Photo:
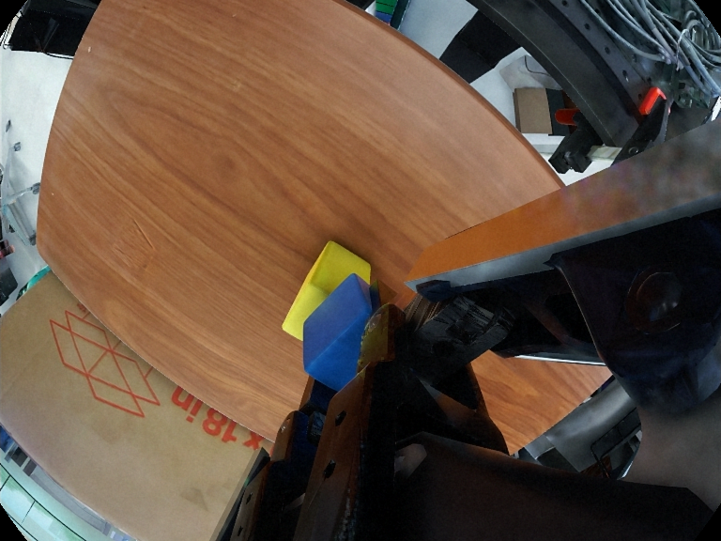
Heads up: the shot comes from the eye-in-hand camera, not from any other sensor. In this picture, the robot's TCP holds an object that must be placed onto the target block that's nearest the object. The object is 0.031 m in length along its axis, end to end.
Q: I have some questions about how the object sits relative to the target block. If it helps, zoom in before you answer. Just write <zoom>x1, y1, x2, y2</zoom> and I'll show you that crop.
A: <zoom>300, 210, 540, 450</zoom>
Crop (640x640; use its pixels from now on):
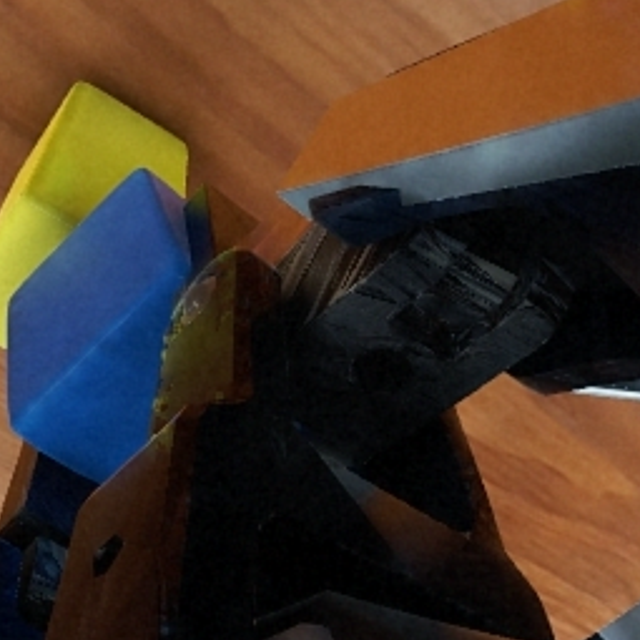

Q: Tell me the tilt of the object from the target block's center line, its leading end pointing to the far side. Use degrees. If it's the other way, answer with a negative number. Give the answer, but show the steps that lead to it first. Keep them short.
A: Leading end at (142, 288)
10 mm back along its center line: (152, 324)
If it were straight, that would be at (137, 326)
The difference has a component of 4.7 px to the near side
At about 5.73 px/mm, that's 4.7 / 5.73 = 0.8 mm
Its tail end leans asin(0.8 / 10) = 5° that way, so its leading end points to the far side
So: 5

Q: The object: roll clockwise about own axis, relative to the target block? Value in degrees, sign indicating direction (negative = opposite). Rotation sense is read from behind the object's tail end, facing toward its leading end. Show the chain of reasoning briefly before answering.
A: Across its leading end, its midline runs from (76, 351) to (212, 220)
Matched to the target block, that would run from (93, 360) to (195, 209)
So it's rolled about 13° clockwise
So: 13

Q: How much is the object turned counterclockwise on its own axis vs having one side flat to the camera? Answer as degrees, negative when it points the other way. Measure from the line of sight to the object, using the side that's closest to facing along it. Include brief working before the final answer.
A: Across its leading end, its midline runs from (76, 351) to (212, 220)
Square to the camera, that would run from (47, 315) to (236, 261)
So it's rolled about 32° counterclockwise
So: 32

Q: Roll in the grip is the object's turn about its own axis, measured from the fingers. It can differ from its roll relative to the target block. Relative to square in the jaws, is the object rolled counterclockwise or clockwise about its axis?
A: Clockwise

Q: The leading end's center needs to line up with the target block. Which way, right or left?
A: Left

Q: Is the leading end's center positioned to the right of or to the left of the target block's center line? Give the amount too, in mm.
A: Right, 12.3 mm

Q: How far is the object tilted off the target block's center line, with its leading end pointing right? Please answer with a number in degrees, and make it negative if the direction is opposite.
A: -12

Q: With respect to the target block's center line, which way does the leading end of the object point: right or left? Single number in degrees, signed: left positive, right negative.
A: 12

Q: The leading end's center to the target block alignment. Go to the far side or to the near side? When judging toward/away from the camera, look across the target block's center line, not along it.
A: Far side

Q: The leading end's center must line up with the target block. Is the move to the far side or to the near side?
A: Far side

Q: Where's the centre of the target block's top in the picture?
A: (58, 304)

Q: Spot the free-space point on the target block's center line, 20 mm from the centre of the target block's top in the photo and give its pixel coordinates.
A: (36, 381)

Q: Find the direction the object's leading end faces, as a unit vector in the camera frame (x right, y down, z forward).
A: [-0.17, -0.36, 0.92]

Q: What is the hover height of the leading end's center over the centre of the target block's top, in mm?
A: 4.4 mm

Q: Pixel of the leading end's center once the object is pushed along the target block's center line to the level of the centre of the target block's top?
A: (144, 273)
